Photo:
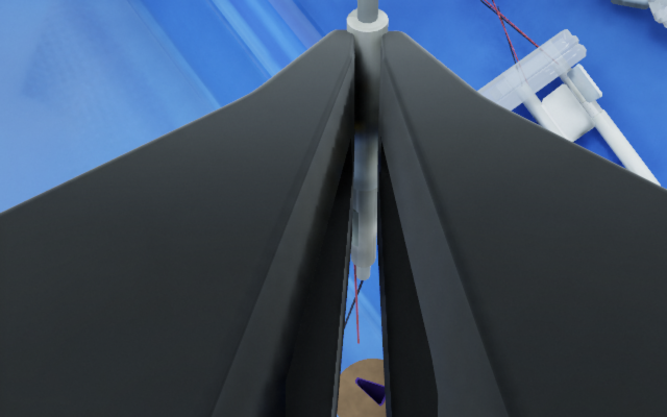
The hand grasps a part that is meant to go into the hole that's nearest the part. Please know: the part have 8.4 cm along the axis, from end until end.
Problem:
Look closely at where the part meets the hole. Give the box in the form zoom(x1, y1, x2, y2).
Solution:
zoom(220, 217, 420, 417)
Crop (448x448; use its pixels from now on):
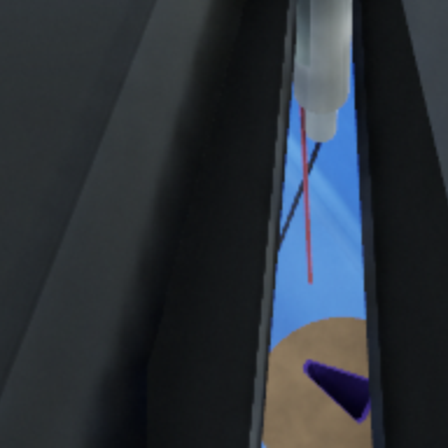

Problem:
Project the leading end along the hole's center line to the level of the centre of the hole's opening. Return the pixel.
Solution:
(314, 330)

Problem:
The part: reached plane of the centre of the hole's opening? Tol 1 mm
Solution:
no

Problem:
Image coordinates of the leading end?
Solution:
(290, 275)

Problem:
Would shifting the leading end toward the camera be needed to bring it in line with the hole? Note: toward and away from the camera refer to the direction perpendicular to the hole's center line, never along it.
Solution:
yes

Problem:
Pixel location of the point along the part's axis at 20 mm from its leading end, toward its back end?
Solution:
(289, 153)

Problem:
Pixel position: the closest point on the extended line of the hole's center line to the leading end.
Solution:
(310, 337)

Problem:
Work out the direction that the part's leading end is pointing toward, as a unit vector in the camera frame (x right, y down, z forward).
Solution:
[0.02, 0.64, 0.77]

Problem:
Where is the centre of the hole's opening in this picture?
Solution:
(334, 391)

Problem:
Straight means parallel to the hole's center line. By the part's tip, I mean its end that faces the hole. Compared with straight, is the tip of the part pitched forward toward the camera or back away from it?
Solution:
The tip is pitched back away from the camera.

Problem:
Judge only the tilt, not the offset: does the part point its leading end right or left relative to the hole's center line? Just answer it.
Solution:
left

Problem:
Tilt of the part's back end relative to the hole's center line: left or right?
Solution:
right

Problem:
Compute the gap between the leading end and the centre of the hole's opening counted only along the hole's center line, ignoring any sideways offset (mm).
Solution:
9.8 mm

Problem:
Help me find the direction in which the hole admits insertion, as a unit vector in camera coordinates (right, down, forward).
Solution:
[0.25, 0.67, 0.70]

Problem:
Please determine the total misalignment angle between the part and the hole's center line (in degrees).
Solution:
13.5°
